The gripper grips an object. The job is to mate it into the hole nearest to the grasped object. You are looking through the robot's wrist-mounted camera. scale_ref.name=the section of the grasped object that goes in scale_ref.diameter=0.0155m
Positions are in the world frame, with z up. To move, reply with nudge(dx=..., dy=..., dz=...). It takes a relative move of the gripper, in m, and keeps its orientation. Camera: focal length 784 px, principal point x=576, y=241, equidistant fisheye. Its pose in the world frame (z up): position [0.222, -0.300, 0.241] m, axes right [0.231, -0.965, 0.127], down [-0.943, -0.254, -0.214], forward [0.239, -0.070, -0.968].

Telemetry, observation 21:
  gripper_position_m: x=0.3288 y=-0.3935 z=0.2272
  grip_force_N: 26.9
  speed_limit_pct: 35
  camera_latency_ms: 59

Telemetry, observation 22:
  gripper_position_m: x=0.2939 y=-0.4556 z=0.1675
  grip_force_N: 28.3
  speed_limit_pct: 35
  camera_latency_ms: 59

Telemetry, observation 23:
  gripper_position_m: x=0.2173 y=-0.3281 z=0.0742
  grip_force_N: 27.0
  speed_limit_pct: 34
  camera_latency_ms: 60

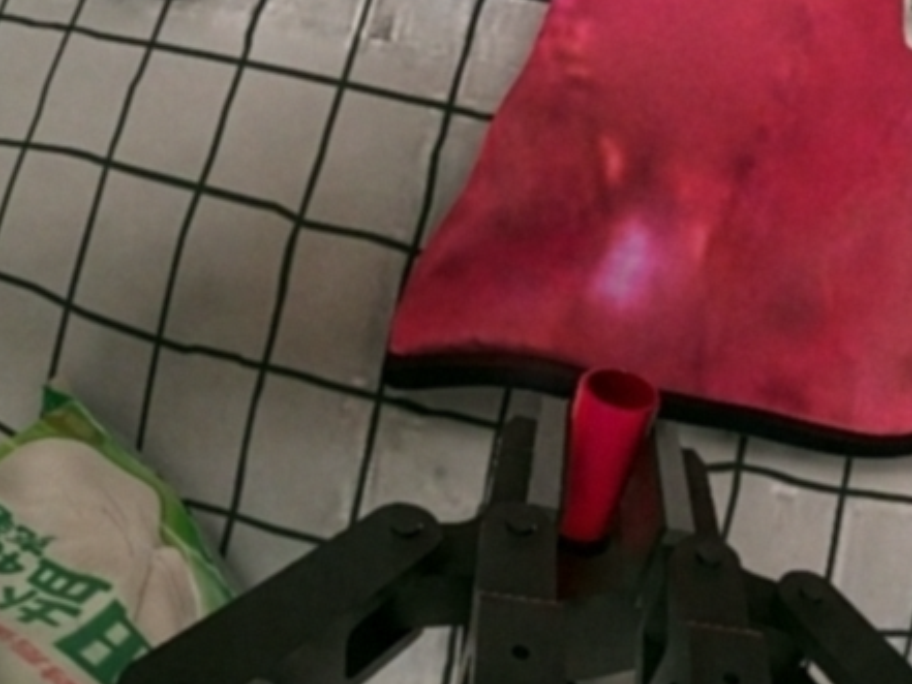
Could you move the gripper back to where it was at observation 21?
nudge(dx=0.1115, dy=-0.0654, dz=0.1530)
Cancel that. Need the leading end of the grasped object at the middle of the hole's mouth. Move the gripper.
nudge(dx=-0.0029, dy=-0.0002, dz=-0.0012)
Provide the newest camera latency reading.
60 ms
